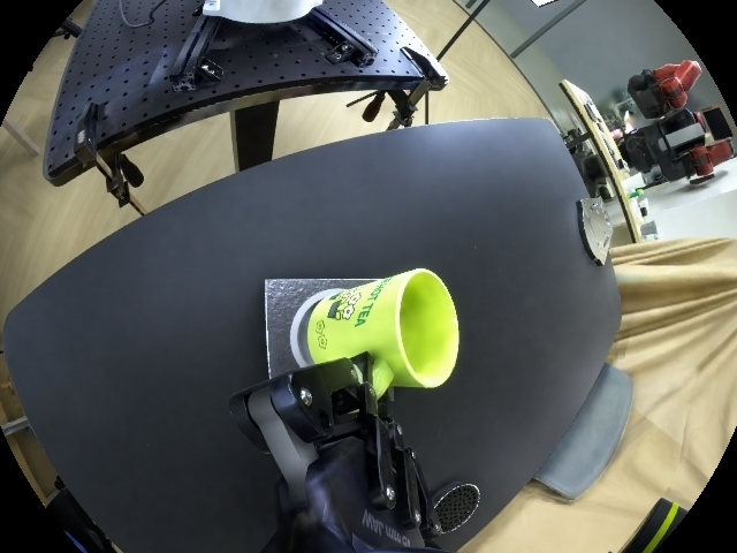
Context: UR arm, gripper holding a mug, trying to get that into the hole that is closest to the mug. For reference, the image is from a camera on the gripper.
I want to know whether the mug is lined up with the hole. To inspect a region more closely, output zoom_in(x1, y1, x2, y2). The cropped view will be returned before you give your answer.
zoom_in(200, 210, 450, 460)
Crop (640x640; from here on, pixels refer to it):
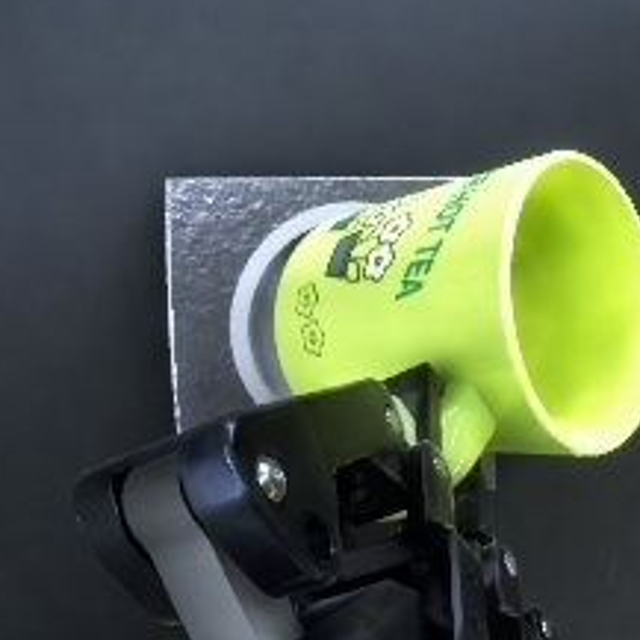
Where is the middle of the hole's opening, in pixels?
x=356, y=326
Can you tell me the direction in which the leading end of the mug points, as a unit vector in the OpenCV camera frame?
[-0.73, 0.22, 0.65]
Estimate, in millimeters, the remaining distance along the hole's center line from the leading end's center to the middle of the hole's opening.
Unclear from this far: probably 6 to 35 mm. A closer look would help.
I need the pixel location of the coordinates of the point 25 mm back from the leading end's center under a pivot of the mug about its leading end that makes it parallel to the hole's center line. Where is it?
x=388, y=332
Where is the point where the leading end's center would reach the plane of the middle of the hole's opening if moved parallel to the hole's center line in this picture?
x=354, y=324
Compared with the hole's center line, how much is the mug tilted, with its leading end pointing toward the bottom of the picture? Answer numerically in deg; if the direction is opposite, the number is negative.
+12.7
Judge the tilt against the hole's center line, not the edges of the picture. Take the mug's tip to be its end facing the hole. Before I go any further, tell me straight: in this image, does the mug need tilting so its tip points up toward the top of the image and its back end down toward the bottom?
Yes
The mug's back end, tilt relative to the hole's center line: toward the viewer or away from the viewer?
Away
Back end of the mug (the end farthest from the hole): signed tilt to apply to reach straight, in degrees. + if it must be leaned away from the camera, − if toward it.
-23.4°
